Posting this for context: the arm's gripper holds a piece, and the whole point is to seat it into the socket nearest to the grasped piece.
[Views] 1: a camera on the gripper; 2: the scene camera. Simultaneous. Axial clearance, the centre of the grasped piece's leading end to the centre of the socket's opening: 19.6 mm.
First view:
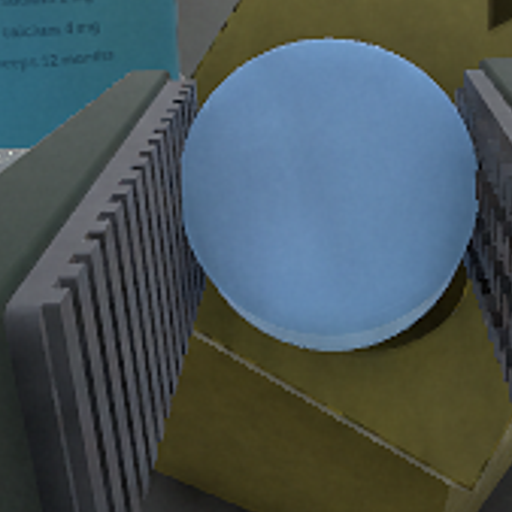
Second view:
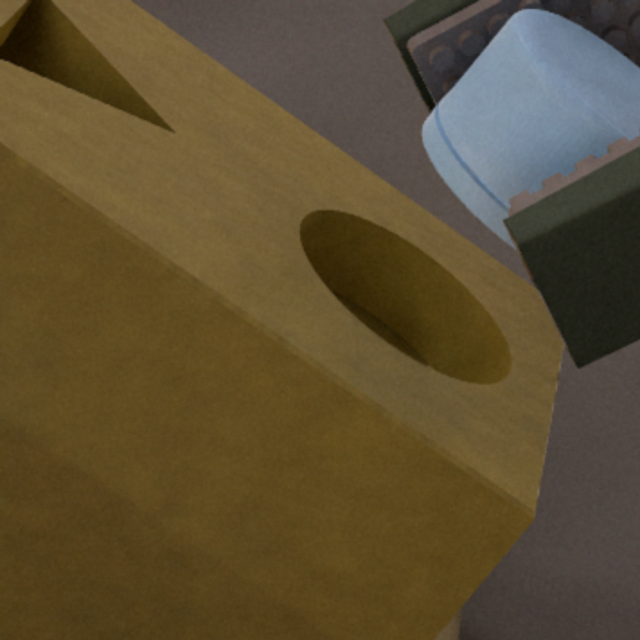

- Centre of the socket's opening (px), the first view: [366, 236]
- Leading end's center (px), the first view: [332, 220]
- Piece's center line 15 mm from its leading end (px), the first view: [329, 191]
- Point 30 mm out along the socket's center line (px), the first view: [373, 179]
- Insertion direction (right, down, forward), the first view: [-0.04, 0.10, 0.99]
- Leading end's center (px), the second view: [524, 205]
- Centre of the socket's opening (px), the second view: [407, 295]
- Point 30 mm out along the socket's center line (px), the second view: [548, 113]
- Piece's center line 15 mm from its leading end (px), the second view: [600, 113]
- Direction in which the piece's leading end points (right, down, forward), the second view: [-0.61, 0.71, 0.34]
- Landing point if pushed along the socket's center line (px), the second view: [431, 322]
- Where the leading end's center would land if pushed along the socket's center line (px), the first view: [333, 251]
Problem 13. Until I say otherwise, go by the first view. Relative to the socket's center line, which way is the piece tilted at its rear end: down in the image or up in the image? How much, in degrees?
Down, 1°
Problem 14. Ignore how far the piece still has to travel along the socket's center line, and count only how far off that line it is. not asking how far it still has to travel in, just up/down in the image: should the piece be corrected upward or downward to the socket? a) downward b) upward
b
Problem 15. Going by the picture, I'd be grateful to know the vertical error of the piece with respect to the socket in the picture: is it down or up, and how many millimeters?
Down, 2.2 mm
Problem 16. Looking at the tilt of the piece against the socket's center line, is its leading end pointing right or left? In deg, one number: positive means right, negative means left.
+1
